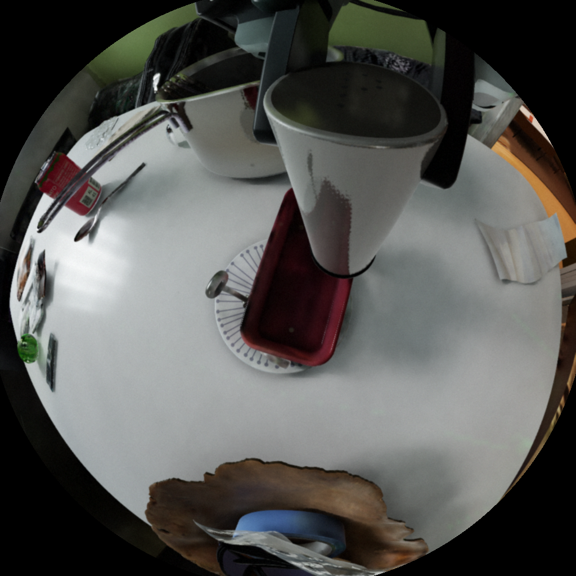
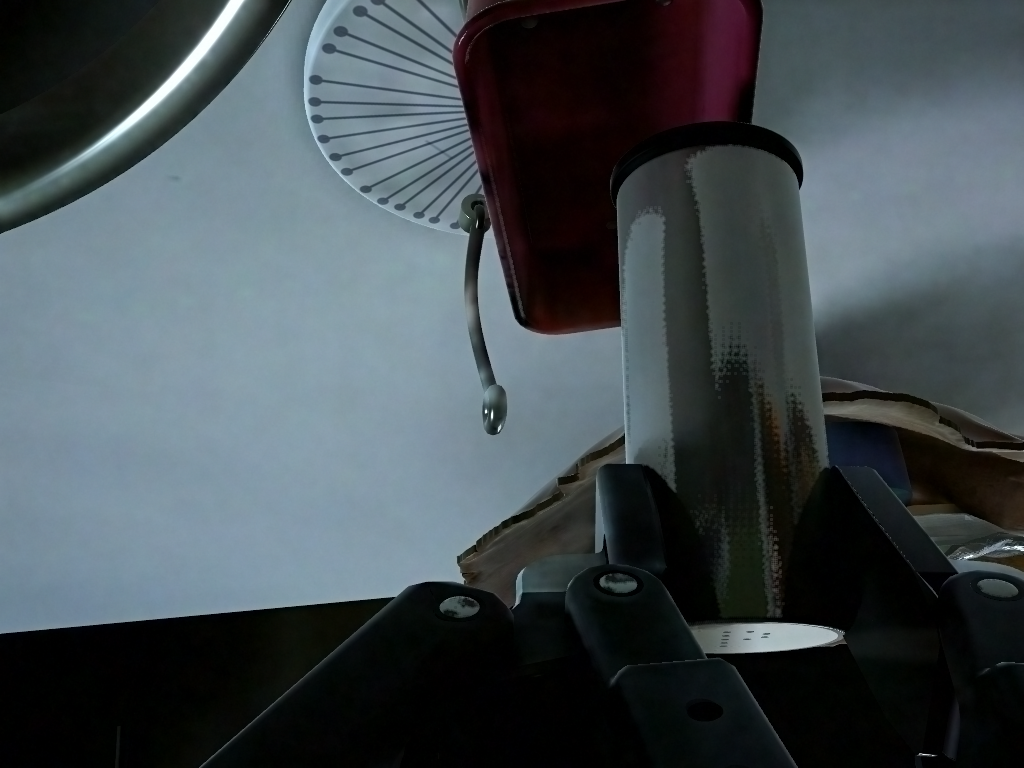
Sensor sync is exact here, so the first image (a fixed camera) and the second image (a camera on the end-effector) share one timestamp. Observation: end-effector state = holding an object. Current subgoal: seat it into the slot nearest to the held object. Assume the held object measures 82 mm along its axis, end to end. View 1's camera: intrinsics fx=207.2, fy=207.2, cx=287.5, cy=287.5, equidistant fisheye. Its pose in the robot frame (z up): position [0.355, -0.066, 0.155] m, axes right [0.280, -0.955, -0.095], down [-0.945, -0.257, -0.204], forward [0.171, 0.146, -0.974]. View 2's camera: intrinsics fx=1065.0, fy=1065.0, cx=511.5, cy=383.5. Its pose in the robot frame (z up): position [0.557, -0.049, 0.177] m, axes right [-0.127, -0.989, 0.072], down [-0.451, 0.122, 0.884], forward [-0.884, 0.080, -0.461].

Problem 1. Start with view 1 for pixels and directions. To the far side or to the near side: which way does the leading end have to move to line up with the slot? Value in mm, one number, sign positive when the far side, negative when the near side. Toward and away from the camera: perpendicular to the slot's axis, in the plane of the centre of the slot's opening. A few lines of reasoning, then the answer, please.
View 1: leading end at (343,246), slot at (308,263)
View 2: leading end at (704,176), slot at (617,195)
Let g be the gap along the axis, d the offset away from view 1's camera, and s the offset to the right in view 1
s ≈ 15.8 mm
In view 1 it looks 8.8 mm out along the axis: 0.32 g + 0.92 d - 0.22 s = 8.8
In view 2 it looks -0.8 mm out along the axis: 0.8 g - 0.6 d + 0.01 s = -0.8
Solving: g = 7.0 mm, d = 10.9 mm
Final answer: -10.9

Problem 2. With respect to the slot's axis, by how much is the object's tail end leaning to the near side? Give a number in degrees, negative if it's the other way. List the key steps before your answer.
If it were straight, the object would be seen about 25° from end-on
It's seen about 20° from end-on
Its tail end leans 25 - 20 = 5° to the near side, so its leading end points to the far side
Final answer: 5

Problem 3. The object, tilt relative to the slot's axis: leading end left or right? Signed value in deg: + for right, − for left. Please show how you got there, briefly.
Leading end at (343,246)
50 mm back along its center line: (350,188)
If it were straight, that would be at (367,181)
The difference has a component of 15.7 px left
At about 3.43 px/mm, that's 15.7 / 3.43 = 4.6 mm
Its tail end leans asin(4.6 / 50) = 5° that way, so its leading end points right
Final answer: 5
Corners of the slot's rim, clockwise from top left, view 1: (292,185), (363,201), (325,365), (240,339)
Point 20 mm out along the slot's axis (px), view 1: (308,248)
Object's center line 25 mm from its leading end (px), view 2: (713,300)
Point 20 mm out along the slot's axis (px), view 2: (629,282)
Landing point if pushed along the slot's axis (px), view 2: (698,146)
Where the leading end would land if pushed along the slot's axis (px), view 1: (341,251)
